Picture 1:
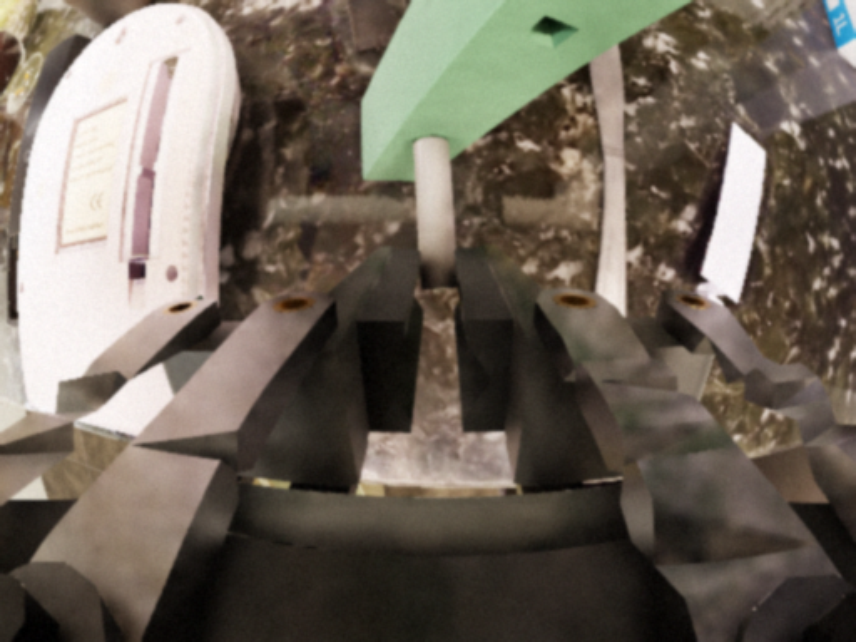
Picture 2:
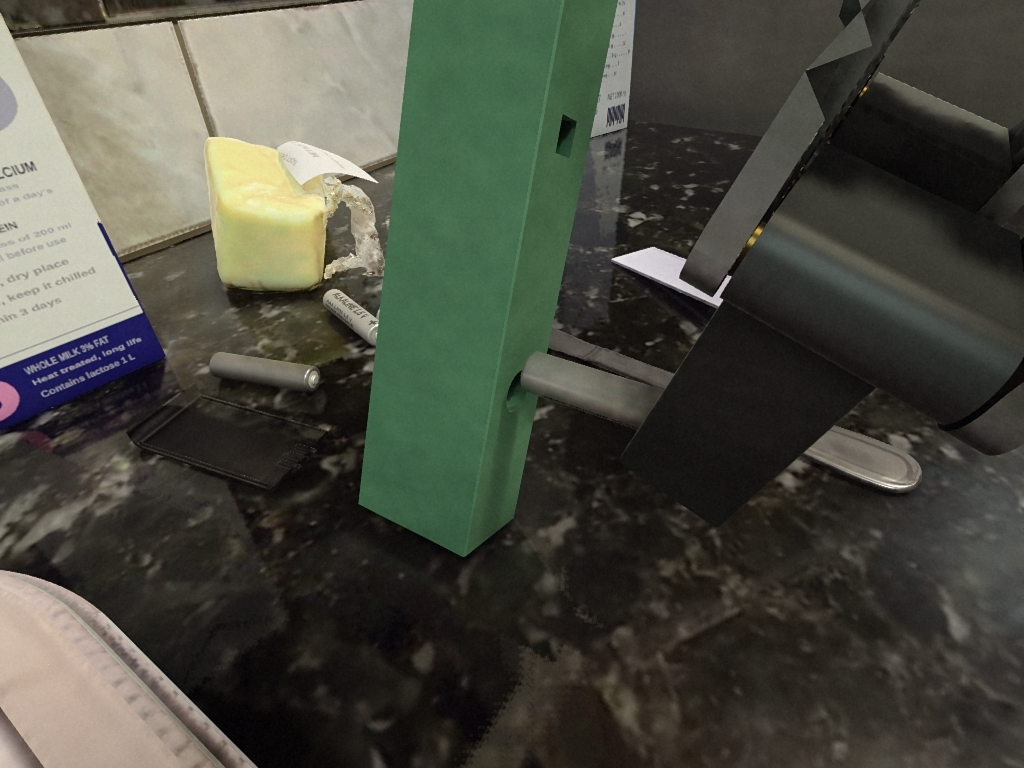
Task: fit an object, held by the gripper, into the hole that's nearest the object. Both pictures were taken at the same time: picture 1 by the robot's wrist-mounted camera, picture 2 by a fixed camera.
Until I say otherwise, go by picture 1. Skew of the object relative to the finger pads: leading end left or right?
left

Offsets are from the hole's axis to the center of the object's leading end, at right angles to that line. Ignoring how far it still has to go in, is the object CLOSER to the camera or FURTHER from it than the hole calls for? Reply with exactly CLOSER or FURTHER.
CLOSER

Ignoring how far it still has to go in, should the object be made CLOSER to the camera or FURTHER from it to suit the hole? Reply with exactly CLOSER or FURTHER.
FURTHER
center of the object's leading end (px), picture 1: (431, 141)
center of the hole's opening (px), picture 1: (430, 141)
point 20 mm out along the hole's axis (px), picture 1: (434, 201)
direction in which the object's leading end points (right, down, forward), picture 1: [-0.05, -1.00, -0.07]
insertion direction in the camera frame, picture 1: [-0.05, -1.00, -0.07]
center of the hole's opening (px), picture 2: (517, 391)
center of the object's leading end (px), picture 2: (529, 370)
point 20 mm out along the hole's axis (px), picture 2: (590, 415)
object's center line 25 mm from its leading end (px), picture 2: (625, 401)
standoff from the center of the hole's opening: 3.2 mm
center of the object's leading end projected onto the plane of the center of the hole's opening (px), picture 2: (517, 366)
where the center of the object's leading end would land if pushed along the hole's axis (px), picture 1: (430, 132)
